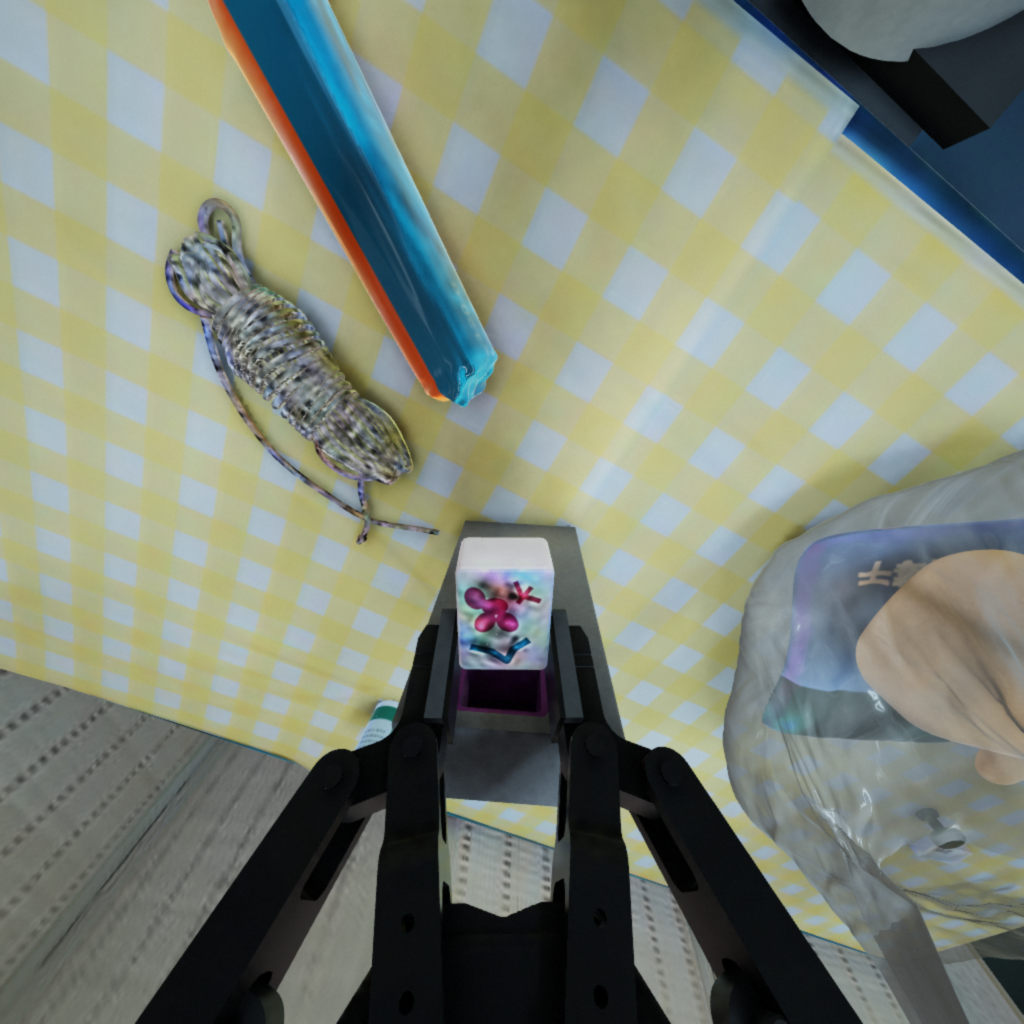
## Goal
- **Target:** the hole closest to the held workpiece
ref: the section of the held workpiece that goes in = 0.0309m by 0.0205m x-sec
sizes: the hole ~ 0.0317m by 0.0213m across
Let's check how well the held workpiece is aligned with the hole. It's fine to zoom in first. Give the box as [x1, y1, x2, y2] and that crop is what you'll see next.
[360, 470, 630, 740]
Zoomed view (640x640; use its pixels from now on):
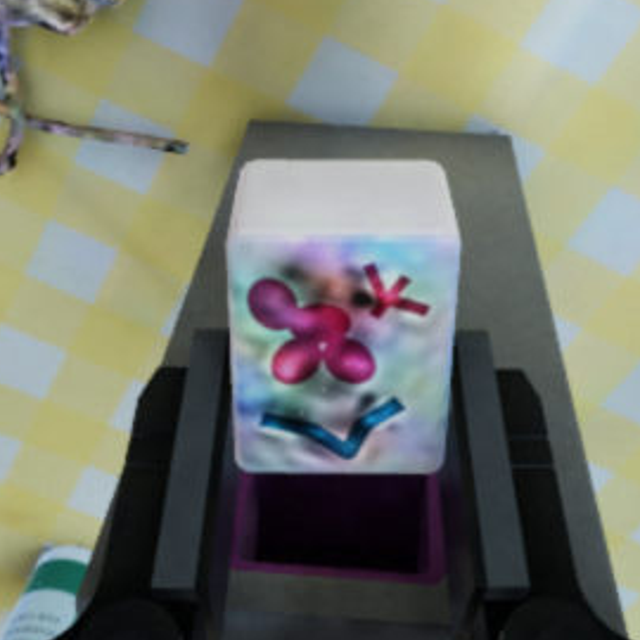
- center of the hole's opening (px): [337, 510]
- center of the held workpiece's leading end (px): [339, 424]
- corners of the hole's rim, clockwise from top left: [256, 454], [427, 466], [430, 574], [235, 560]
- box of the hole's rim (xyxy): [235, 454, 430, 574]
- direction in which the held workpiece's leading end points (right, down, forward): [-0.04, 0.90, 0.43]
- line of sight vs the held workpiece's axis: 43.4°
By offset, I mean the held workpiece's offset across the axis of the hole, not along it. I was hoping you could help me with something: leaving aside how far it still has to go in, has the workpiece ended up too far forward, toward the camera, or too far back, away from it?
forward
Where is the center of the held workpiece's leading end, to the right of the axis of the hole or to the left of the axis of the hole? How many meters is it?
0.0003 m left
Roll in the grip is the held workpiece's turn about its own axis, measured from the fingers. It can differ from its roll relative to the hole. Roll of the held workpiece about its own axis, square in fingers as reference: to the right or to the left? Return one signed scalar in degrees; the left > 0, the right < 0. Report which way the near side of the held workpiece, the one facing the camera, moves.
-0.3
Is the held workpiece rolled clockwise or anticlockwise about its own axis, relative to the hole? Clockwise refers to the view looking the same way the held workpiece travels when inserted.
anticlockwise
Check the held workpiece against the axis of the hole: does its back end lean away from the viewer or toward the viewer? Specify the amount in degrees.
0.4° away
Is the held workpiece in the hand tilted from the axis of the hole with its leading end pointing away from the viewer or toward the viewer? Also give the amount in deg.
0.4° toward
